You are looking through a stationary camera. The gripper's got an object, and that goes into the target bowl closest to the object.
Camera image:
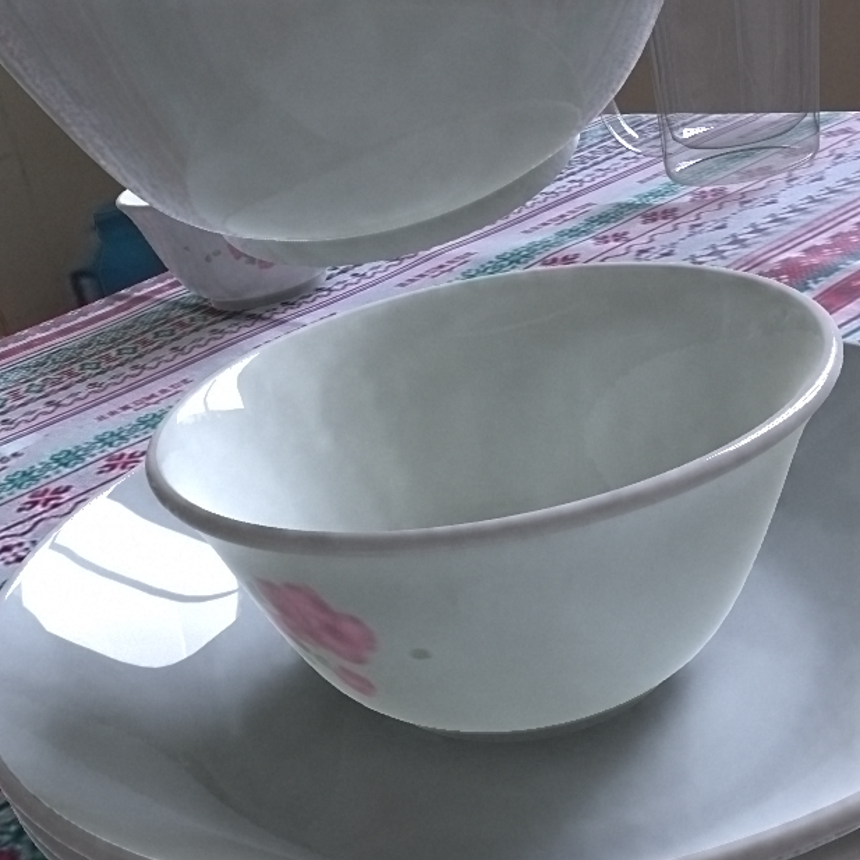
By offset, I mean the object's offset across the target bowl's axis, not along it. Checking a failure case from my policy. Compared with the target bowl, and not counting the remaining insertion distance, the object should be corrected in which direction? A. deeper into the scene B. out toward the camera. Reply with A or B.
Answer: A

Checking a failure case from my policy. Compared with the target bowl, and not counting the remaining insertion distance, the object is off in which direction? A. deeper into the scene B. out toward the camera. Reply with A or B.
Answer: B

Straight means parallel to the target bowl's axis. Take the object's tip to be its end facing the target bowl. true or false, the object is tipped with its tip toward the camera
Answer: false

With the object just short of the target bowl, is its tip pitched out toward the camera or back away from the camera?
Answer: Back away from the camera

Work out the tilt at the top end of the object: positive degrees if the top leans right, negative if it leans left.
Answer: -1.8°

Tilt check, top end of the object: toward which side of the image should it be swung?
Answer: Right
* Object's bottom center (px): [391, 162]
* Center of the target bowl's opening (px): [475, 374]
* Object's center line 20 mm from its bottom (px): [358, 25]
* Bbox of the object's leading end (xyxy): [214, 74, 581, 267]
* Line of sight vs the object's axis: 64.7°
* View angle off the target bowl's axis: 69.5°
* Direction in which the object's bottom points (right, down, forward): [0.26, 0.71, 0.66]
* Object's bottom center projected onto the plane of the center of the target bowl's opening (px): [438, 390]
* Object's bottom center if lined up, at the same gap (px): [432, 148]
